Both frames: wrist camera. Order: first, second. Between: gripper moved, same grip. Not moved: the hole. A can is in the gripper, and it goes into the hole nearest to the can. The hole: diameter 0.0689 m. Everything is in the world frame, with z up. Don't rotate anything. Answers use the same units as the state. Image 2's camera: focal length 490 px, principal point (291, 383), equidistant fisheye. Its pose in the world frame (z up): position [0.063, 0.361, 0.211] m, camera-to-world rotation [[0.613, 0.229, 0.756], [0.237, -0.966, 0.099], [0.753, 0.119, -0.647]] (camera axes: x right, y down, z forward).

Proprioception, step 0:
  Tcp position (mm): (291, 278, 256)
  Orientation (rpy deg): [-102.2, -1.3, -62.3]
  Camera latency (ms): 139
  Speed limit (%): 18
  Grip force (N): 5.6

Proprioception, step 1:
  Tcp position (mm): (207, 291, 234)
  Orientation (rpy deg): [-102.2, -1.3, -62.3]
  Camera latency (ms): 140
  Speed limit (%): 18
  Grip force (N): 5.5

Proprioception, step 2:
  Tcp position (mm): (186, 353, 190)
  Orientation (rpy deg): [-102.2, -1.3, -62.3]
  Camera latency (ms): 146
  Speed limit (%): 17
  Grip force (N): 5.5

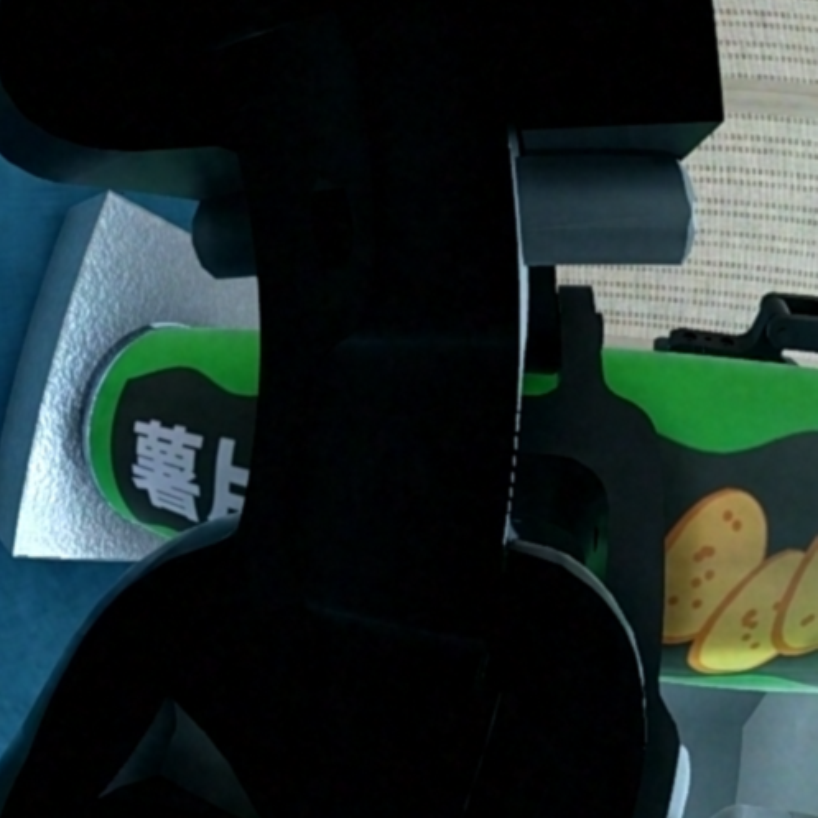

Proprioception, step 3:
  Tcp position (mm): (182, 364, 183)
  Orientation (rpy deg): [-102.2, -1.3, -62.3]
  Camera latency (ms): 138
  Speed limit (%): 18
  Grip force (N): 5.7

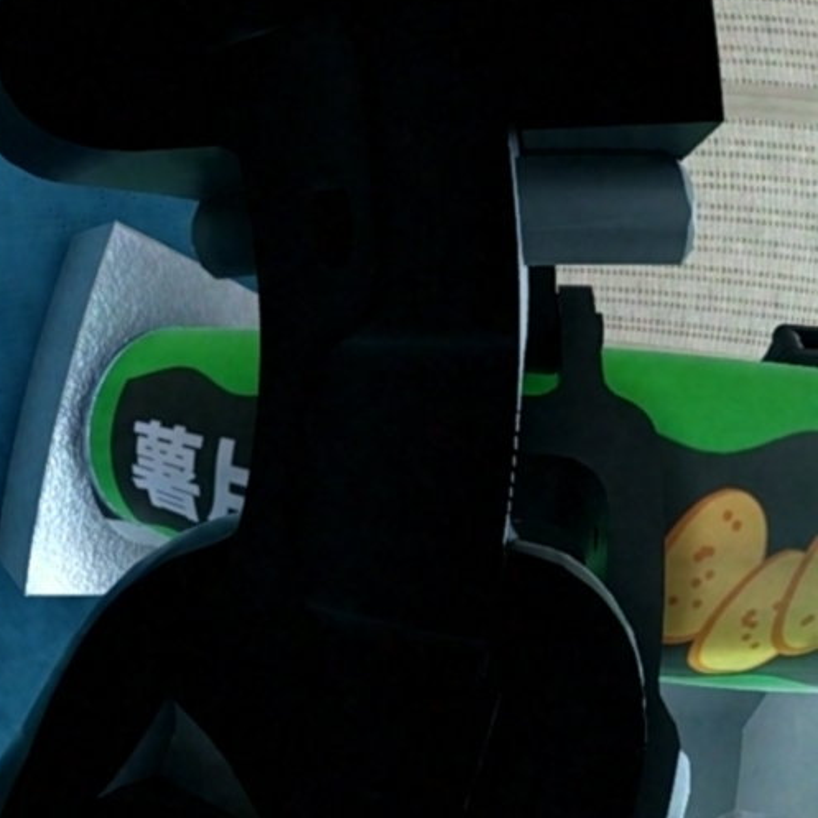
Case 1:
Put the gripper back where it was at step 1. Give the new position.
(207, 291, 234)

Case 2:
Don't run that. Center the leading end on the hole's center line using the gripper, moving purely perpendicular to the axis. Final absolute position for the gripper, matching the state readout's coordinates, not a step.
(191, 355, 183)
